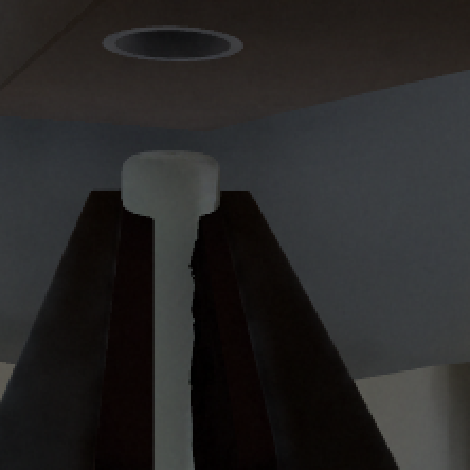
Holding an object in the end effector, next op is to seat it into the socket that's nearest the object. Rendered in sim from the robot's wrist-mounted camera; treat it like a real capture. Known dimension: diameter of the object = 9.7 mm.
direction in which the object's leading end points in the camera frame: [0.00, -0.97, -0.23]
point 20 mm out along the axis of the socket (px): x=168, y=251
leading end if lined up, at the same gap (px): x=170, y=151

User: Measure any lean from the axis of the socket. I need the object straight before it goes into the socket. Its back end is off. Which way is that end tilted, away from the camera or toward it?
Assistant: Away from the camera.
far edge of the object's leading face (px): x=171, y=149
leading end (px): x=171, y=153
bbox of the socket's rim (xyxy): [115, 30, 230, 58]
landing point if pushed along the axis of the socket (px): x=173, y=50

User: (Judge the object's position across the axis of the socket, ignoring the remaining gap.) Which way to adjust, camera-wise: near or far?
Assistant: Near.
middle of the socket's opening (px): x=172, y=45
